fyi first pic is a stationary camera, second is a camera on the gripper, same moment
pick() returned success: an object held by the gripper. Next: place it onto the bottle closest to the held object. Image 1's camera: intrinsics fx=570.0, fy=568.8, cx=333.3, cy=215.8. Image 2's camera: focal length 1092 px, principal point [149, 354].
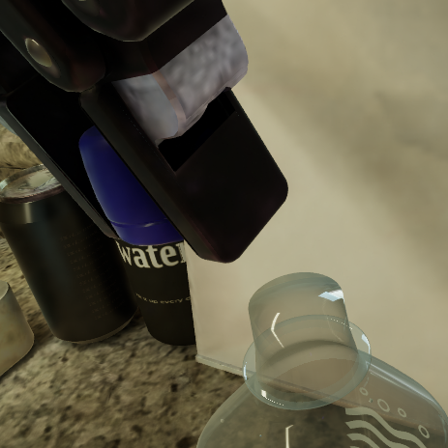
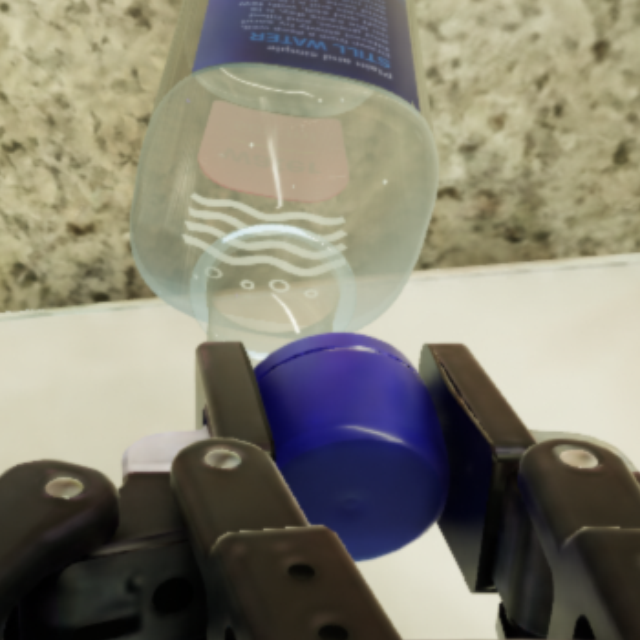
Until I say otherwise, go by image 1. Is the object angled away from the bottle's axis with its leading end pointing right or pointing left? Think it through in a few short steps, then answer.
Leading end at [189, 213]
10 mm back along its center line: [172, 169]
If it were straight, that would be at [176, 170]
The difference has a component of 4.2 px left
At about 5.16 px/mm, that's 4.2 / 5.16 = 0.8 mm
Its tail end leans asin(0.8 / 10) = 5° that way, so its leading end points right
Answer: Right
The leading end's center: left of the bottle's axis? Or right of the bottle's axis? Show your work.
Leading end at [189, 213], bottle at [295, 299]
Gap along the axis ≈ 29.7 mm
Pushed straight on, it lands at [220, 324]
Its miss has a component of 78.7 px left
Scale that way ≈ 4.29 px/mm
Offset = 78.7 / 4.29 = 18.3 mm
Answer: Left
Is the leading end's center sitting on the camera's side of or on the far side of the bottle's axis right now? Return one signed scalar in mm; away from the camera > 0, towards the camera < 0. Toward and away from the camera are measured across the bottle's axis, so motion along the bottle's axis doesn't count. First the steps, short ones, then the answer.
Image 1: leading end at [189, 213], bottle at [295, 299]
Image 2: leading end at [328, 400], bottle at [267, 354]
Let g be the gap along the axis, d the offset away from image 1's camera, and s the offset to the right in image 1
s ≈ -18.3 mm
In image 1 it looks 21.7 mm out along the axis: 0.8 g + 0.59 d + 0.05 s = 21.7
In image 2 it looks 9.9 mm across the axis (right is positive): 0.78 d - 0.63 s = 9.9
Solving: g = 29.8 mm, d = -2.1 mm
Answer: -2.1
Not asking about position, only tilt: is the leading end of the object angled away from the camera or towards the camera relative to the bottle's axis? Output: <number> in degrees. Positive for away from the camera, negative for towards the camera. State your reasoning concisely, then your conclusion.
If it were straight, the object would be seen about 64° from end-on
It's seen about 72° from end-on
Its tail end leans 72 - 64 = 8° away from the camera, so its leading end points towards the camera
Answer: -8
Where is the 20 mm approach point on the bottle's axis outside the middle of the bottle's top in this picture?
[281, 228]
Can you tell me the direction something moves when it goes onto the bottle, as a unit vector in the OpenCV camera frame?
[0.12, 0.87, 0.49]
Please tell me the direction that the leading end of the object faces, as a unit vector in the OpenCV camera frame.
[0.23, 0.89, 0.39]
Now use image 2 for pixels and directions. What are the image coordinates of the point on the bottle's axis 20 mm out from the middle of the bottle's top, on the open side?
[262, 426]
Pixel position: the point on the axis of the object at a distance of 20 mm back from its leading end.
[348, 495]
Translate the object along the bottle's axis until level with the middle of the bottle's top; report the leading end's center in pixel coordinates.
[329, 289]
